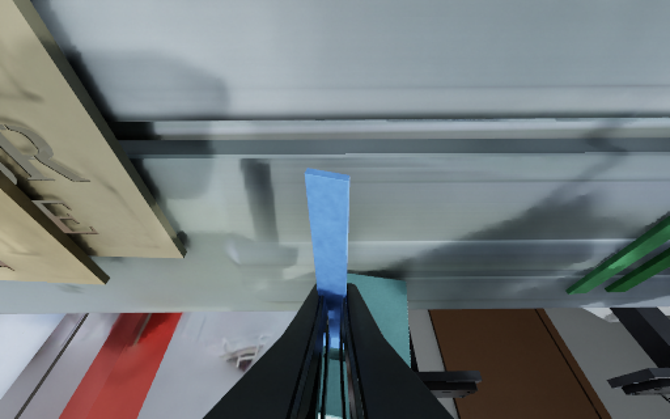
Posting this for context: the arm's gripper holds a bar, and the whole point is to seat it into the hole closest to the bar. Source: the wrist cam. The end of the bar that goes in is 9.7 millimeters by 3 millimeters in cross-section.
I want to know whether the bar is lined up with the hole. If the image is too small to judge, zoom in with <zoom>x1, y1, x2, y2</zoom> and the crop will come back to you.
<zoom>290, 260, 430, 400</zoom>
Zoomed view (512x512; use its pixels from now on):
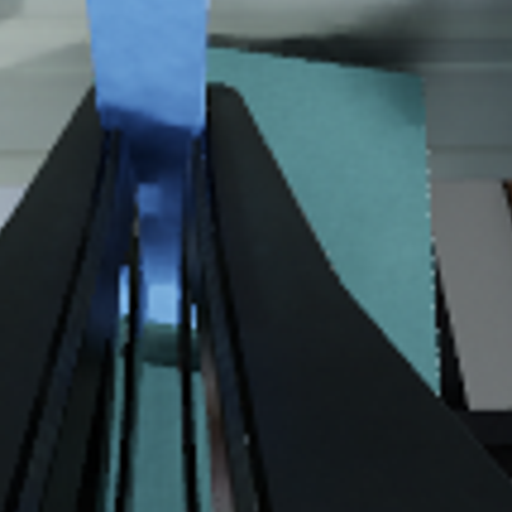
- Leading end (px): (160, 309)
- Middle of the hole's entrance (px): (163, 349)
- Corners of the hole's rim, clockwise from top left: (125, 324), (207, 339), (203, 374), (119, 359)
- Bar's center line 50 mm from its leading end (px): (154, 51)
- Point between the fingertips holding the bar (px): (156, 135)
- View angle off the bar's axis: 23°
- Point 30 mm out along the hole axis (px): (164, 262)
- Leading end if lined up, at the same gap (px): (163, 335)
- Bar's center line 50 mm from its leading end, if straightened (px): (159, 114)
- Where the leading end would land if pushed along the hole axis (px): (160, 324)
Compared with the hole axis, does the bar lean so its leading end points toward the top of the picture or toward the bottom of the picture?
Down
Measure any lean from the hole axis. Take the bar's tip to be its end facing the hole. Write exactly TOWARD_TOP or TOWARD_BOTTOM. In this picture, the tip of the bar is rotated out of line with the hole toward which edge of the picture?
TOWARD_BOTTOM
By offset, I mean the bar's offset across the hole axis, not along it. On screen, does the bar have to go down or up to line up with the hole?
Down
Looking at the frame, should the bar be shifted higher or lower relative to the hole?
Lower
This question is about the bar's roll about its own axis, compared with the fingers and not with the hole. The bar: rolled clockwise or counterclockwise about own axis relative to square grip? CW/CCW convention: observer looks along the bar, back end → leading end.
Clockwise
